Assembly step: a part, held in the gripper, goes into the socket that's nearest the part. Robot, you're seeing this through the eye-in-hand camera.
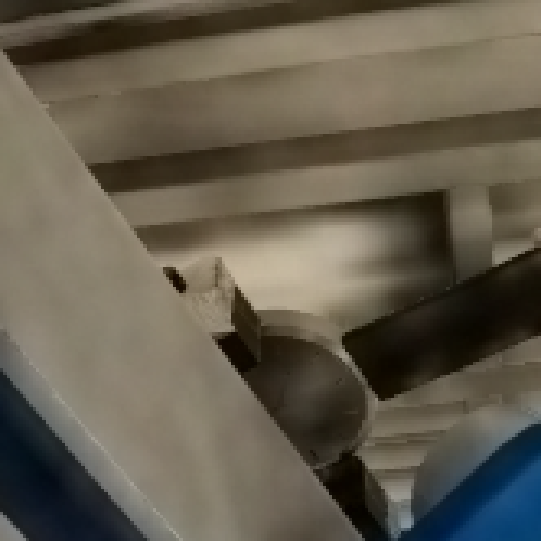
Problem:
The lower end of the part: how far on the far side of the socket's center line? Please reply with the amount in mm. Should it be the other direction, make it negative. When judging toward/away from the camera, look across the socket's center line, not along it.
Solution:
-2.2

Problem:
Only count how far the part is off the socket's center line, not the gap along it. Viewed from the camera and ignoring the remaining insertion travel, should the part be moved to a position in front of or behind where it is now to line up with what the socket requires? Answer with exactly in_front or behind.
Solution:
behind

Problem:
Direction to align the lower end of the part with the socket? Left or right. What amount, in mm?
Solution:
0.4 mm right

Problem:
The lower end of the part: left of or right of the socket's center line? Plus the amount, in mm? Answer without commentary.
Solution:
0.4 mm left

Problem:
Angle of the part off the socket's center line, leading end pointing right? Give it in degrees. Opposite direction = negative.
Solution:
2
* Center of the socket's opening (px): (295, 303)
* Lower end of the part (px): (284, 381)
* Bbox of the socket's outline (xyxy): [117, 190, 463, 398]
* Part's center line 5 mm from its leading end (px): (280, 397)
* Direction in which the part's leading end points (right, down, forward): [0.19, -0.43, 0.88]
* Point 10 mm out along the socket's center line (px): (292, 328)
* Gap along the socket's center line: 31.3 mm
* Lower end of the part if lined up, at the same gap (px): (285, 391)
